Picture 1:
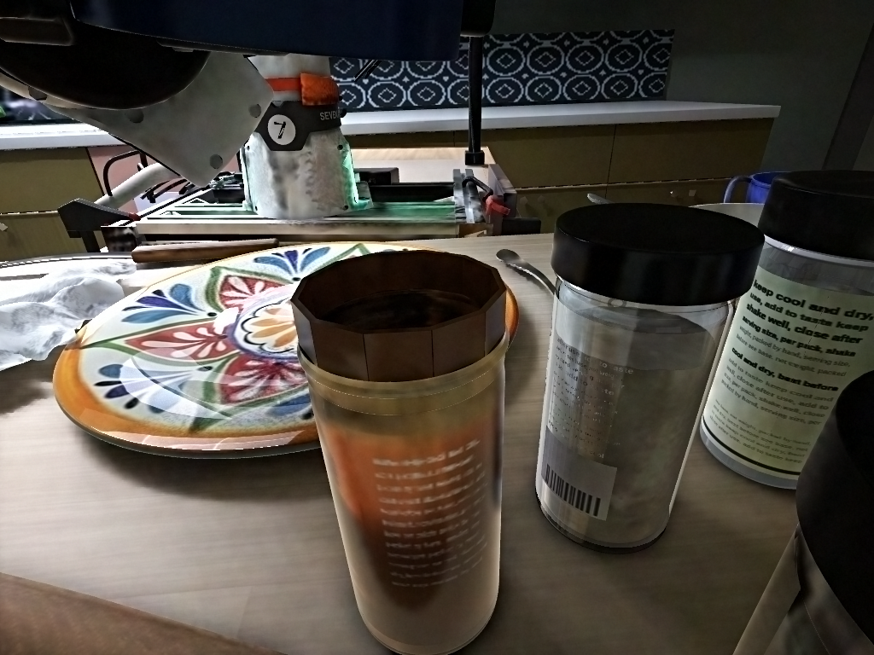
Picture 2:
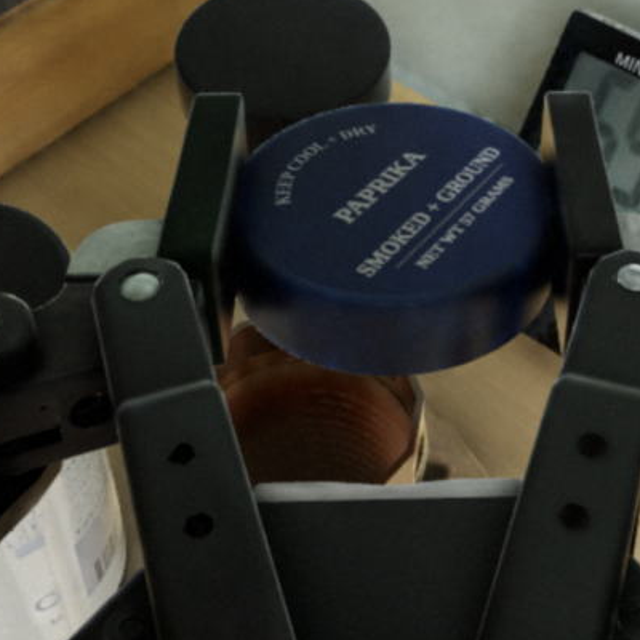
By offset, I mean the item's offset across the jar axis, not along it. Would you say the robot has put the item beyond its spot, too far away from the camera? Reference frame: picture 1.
No

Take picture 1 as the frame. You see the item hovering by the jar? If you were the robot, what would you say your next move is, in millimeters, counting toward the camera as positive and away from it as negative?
-7 mm

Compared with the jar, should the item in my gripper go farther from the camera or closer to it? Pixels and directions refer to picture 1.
It should go farther from the camera.

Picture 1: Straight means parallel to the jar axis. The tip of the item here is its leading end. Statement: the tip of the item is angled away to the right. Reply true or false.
false

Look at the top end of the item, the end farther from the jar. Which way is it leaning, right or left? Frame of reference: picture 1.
Right

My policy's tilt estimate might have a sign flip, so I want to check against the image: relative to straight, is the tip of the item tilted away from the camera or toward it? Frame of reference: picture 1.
The tip is tilted away from the camera.

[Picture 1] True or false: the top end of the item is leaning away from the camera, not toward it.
False

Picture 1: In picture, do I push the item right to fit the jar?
Yes
